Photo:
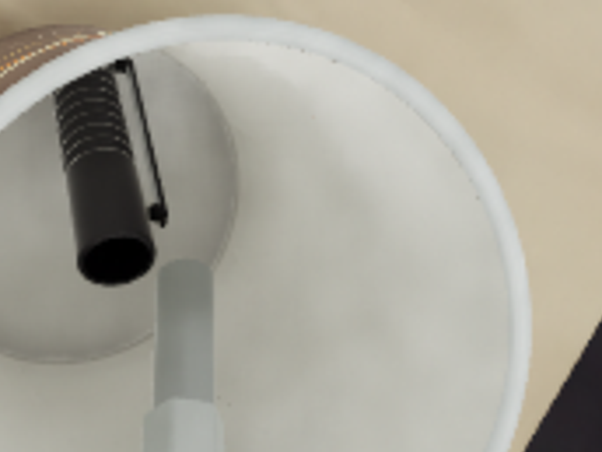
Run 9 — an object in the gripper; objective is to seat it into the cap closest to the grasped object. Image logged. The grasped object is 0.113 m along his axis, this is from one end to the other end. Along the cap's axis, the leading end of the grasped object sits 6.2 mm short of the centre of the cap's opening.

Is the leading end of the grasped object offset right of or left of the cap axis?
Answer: Right

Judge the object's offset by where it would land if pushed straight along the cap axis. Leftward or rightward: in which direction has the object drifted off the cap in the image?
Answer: Rightward

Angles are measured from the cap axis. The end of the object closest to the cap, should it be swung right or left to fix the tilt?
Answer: It should be swung left.

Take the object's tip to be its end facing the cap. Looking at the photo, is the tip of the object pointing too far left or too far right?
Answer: It's pointing too far right.
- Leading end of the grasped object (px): (185, 278)
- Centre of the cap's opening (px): (117, 260)
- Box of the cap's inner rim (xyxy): [84, 236, 150, 282]
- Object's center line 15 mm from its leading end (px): (184, 355)
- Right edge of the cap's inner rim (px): (150, 252)
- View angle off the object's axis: 48°
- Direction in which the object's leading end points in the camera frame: [-0.08, -0.65, 0.76]
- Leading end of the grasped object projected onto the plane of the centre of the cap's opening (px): (178, 248)
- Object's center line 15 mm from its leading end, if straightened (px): (202, 354)
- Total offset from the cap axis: 9.5 mm
